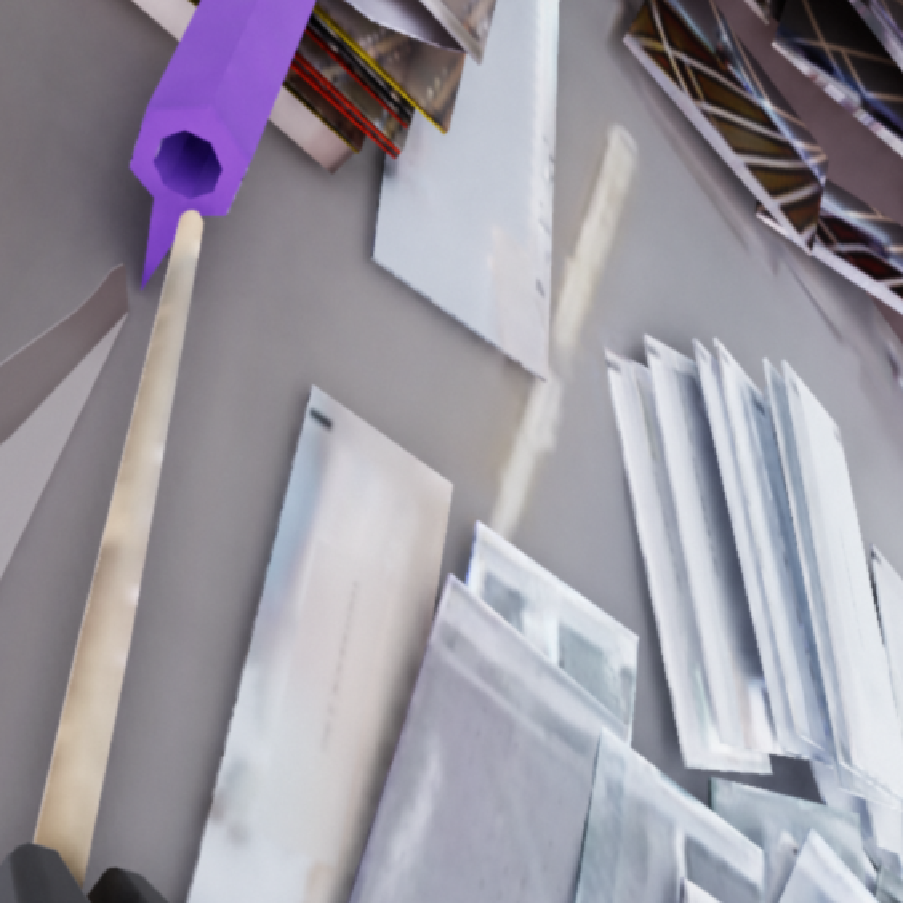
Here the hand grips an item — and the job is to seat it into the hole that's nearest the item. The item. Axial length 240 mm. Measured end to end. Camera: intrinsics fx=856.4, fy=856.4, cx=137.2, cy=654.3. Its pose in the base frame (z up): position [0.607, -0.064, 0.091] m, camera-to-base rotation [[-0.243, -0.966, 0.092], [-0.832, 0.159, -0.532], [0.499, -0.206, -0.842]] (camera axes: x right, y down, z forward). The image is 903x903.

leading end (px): (192, 216)
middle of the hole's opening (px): (187, 165)
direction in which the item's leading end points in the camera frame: [0.17, -0.90, 0.41]
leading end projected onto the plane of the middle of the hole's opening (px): (198, 202)

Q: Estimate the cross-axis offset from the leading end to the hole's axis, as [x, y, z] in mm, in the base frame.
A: [2.4, 3.1, 3.1]

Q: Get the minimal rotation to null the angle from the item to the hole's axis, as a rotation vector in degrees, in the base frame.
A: [-3, -4, -7]

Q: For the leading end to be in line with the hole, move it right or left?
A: left

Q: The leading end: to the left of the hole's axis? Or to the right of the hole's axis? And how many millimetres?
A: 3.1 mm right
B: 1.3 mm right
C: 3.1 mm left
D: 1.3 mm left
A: A

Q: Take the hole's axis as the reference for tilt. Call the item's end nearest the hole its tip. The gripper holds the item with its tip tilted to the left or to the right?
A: The tip is tilted to the left.

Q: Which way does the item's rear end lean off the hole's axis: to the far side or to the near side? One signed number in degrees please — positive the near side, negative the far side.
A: +3

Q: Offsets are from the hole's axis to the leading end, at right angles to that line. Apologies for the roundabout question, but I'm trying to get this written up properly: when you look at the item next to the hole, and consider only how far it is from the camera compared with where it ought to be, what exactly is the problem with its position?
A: It's too far from the camera

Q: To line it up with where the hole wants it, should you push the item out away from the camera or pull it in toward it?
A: Pull in
